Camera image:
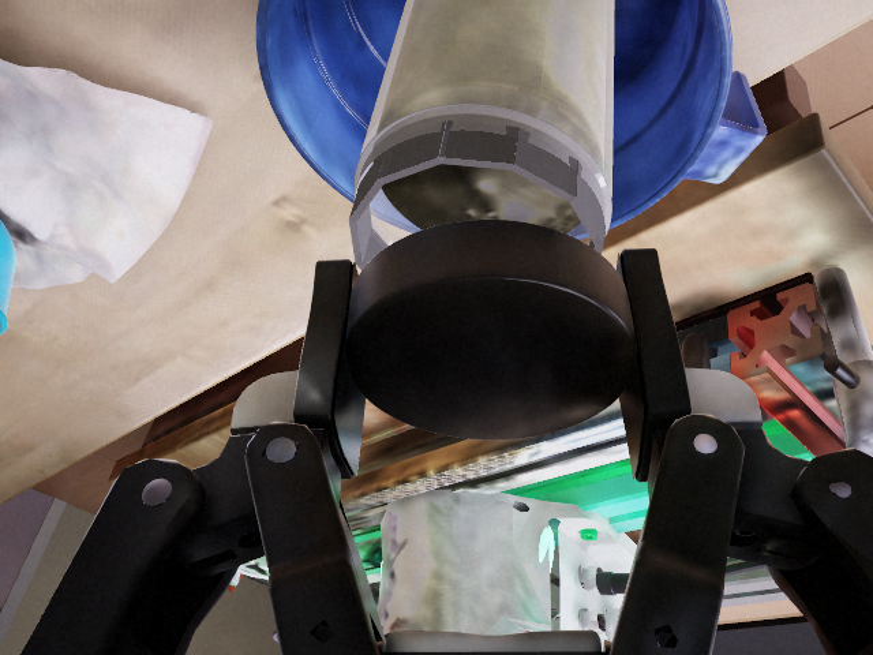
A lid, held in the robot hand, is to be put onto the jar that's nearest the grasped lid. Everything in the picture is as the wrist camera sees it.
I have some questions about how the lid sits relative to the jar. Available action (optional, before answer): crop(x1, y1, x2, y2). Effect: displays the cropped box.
crop(220, 150, 660, 590)
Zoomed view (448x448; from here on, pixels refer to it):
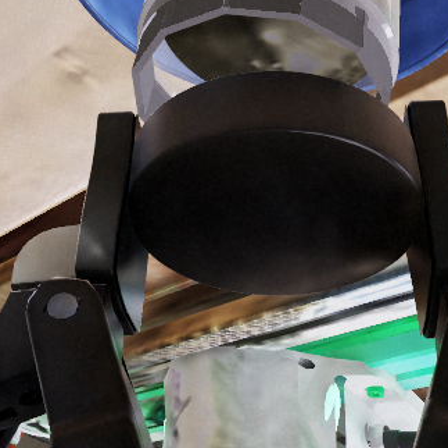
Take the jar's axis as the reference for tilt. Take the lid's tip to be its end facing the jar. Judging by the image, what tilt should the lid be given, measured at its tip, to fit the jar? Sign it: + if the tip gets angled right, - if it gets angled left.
7°
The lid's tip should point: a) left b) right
b
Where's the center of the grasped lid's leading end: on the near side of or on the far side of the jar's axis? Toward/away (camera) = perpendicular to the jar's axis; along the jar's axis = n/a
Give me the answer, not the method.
far side
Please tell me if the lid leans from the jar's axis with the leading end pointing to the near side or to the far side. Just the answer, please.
far side
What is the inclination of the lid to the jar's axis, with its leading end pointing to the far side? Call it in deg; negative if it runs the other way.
3
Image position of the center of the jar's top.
(257, 106)
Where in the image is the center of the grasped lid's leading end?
(273, 167)
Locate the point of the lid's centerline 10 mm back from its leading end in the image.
(274, 211)
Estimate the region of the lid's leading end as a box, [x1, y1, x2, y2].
[132, 67, 415, 244]
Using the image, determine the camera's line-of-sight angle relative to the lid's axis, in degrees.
50
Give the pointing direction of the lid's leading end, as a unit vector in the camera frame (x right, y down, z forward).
[0.02, -0.78, 0.62]
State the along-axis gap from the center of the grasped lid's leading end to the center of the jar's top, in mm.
4.2
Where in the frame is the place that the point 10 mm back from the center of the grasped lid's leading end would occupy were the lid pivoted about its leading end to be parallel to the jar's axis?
(267, 211)
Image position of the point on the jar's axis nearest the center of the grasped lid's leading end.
(254, 124)
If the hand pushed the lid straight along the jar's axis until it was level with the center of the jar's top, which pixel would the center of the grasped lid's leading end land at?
(275, 150)
